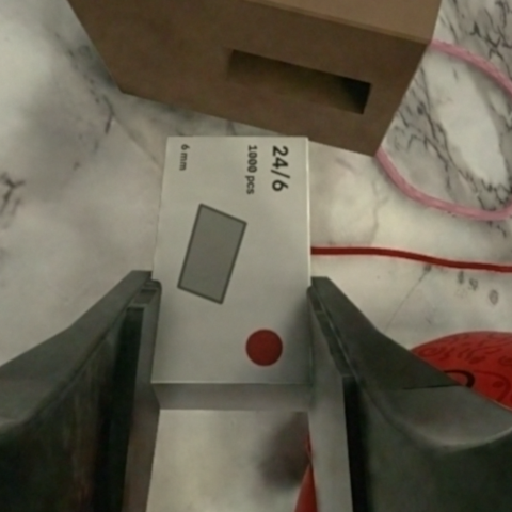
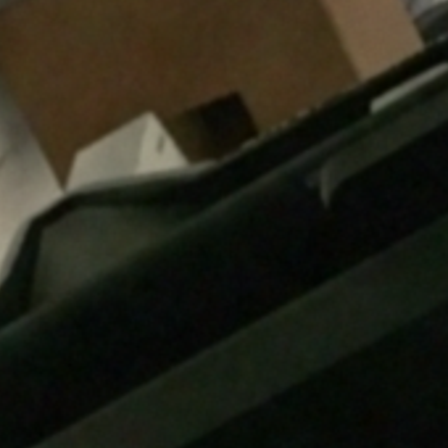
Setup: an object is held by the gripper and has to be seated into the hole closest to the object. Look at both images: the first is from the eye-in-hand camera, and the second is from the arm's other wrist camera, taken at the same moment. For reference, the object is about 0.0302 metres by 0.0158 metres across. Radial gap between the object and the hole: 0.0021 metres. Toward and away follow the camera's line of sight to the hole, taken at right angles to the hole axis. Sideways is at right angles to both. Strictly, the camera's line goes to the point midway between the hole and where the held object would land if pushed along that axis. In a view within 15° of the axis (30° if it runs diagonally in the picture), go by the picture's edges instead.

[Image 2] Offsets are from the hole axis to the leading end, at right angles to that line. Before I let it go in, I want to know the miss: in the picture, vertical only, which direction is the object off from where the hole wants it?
Up

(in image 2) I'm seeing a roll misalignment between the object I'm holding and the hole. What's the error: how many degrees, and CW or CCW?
2° CCW

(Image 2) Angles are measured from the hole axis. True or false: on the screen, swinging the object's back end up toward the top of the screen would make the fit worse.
False

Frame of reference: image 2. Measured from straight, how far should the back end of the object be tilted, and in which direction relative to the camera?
17°, away from the camera

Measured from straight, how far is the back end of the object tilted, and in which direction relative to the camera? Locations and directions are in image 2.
17°, toward the camera
